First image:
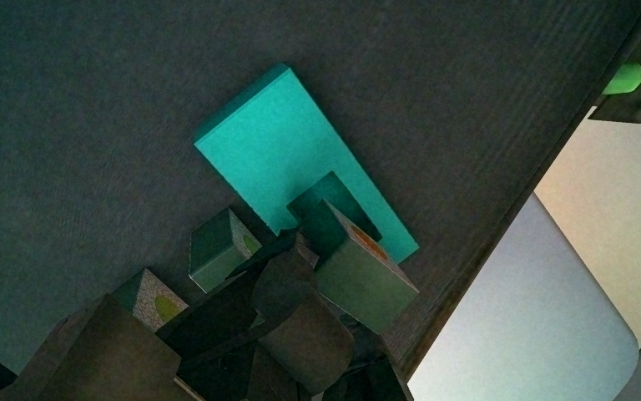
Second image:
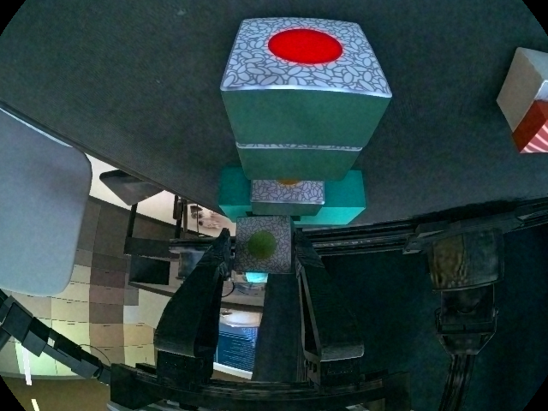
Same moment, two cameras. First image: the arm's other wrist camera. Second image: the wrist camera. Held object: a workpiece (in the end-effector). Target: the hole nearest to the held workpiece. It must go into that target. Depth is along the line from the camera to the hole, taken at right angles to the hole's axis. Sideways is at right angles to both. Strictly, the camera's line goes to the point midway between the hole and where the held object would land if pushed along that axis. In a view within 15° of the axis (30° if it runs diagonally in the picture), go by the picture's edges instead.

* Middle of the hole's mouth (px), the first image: (336, 222)
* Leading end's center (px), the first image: (337, 242)
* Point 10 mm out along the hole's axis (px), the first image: (342, 232)
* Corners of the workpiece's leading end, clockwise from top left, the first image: (322, 196), (383, 248), (350, 283), (287, 235)
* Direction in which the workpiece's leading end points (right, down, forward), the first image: [-0.23, -0.34, 0.91]
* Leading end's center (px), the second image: (266, 219)
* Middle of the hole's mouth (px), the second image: (274, 216)
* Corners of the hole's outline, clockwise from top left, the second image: (245, 211), (303, 212), (300, 221), (249, 220)
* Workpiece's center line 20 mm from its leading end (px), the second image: (265, 248)
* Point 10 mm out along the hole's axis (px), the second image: (274, 230)
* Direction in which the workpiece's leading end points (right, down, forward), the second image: [0.02, -0.95, 0.31]
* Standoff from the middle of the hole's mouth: 3.6 mm
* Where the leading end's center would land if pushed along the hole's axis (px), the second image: (266, 214)
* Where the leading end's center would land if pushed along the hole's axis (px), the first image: (335, 238)

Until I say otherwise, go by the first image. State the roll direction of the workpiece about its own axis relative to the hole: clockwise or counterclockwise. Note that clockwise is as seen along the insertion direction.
Counterclockwise

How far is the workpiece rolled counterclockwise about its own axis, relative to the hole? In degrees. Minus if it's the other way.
11

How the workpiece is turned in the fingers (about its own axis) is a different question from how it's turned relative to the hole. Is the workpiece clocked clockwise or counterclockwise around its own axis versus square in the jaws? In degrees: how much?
13 deg counterclockwise

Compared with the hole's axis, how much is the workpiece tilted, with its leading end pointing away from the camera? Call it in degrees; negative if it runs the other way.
1

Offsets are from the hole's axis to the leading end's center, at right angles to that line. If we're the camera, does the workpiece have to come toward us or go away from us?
toward us

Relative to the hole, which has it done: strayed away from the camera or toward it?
away

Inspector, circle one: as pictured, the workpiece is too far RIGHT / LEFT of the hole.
Left

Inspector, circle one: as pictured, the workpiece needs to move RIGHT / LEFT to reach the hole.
Right
